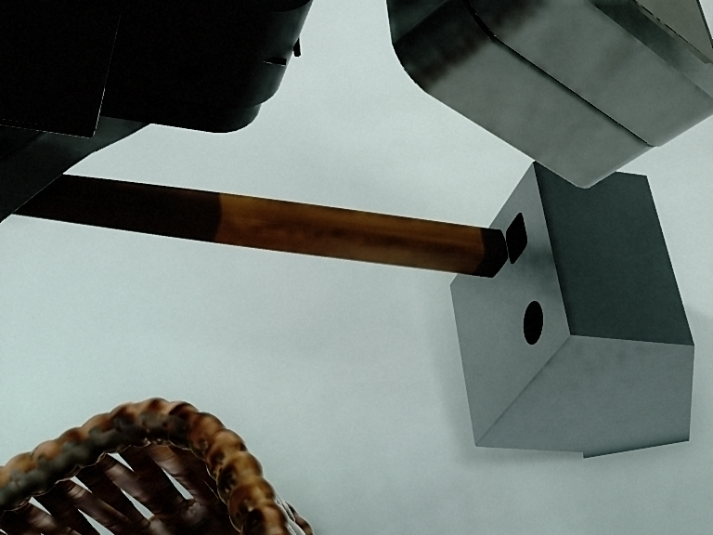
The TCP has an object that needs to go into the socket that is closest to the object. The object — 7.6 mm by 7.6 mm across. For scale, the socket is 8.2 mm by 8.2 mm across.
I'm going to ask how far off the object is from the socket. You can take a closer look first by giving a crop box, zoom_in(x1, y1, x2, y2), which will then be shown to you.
zoom_in(370, 130, 560, 320)
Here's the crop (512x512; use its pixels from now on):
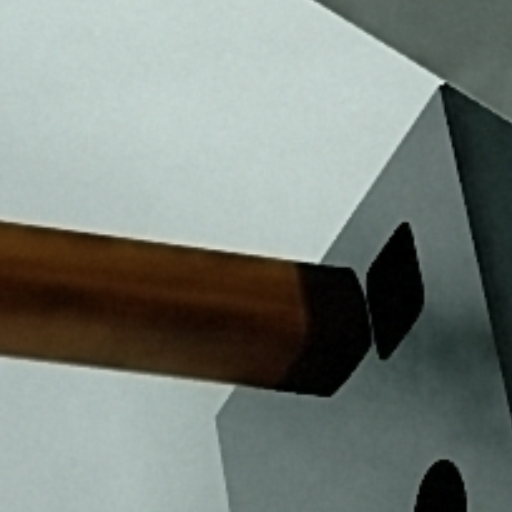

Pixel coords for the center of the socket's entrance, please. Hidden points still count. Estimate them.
[394, 290]

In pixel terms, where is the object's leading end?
[351, 334]

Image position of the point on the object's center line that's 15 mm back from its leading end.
[157, 309]

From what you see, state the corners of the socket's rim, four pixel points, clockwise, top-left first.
[408, 212], [427, 305], [380, 368], [362, 277]

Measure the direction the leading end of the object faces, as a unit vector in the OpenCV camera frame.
[0.94, 0.11, 0.31]

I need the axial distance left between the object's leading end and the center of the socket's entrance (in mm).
3.5 mm

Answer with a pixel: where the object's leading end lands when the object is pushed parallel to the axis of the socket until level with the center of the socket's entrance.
[395, 338]

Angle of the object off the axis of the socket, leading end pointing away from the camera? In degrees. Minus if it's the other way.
+1

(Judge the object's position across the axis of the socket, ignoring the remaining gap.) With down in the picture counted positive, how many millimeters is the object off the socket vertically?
3.4 mm

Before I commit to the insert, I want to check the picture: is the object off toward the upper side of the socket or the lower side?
It's off toward the lower side in the picture.

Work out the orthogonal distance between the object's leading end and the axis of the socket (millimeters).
3.6 mm
